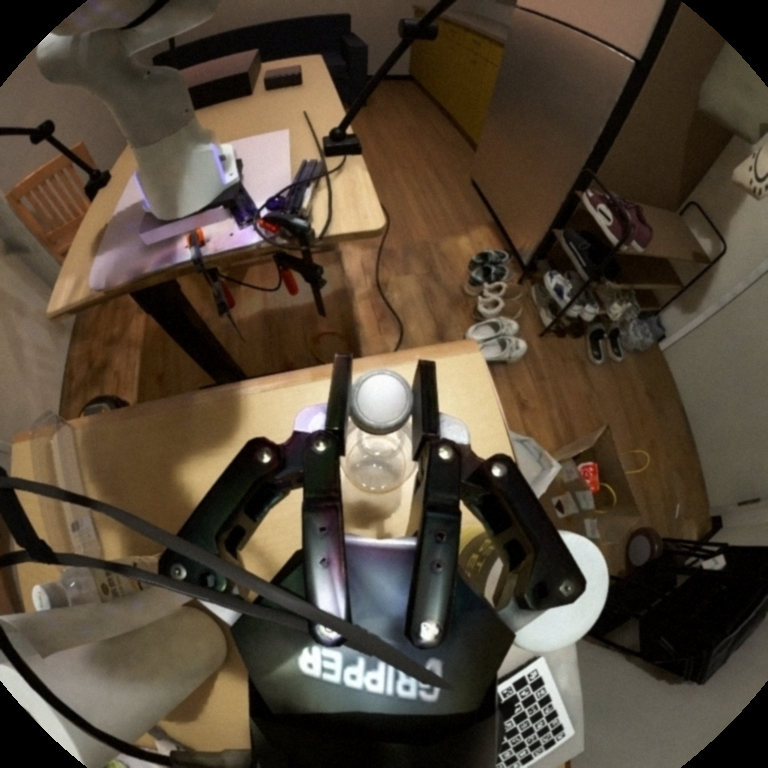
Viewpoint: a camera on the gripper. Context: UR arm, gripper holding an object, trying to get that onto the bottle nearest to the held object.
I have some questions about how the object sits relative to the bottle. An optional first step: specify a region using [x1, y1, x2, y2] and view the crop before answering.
[310, 360, 430, 480]
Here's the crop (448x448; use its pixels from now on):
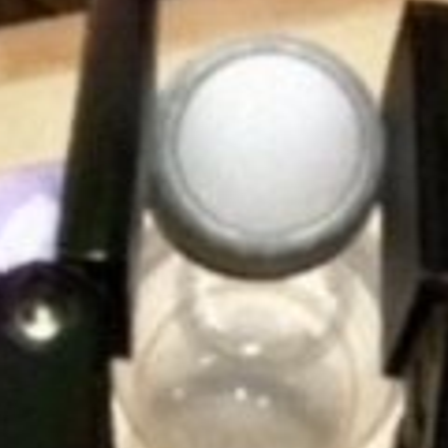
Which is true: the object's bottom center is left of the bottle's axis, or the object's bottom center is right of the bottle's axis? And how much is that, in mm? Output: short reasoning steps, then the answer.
Bottom at (262, 160), bottle at (266, 280)
Gap along the axis ≈ 62.5 mm
Pushed straight on, it lands at (248, 272)
Its miss has a component of 17.9 px left
Scale that way ≈ 5.95 px/mm
Offset = 17.9 / 5.95 = 3.0 mm
Answer: 3.0 mm left
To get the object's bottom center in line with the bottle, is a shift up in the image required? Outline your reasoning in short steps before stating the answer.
Bottom at (262, 160), bottle at (266, 280)
Gap along the axis ≈ 62.5 mm
Pushed straight on, it lands at (248, 272)
Its miss has a component of 7.9 px up in the image
Scale that way ≈ 5.8 px/mm
Offset = 7.9 / 5.8 = 1.4 mm
Answer: No
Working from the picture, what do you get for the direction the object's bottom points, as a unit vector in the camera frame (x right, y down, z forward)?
[-0.07, 0.21, 0.97]
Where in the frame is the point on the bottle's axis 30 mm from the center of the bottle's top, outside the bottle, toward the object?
(275, 237)
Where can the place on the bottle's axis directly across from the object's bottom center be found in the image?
(287, 171)
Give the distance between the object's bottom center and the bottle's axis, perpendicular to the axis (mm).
3.3
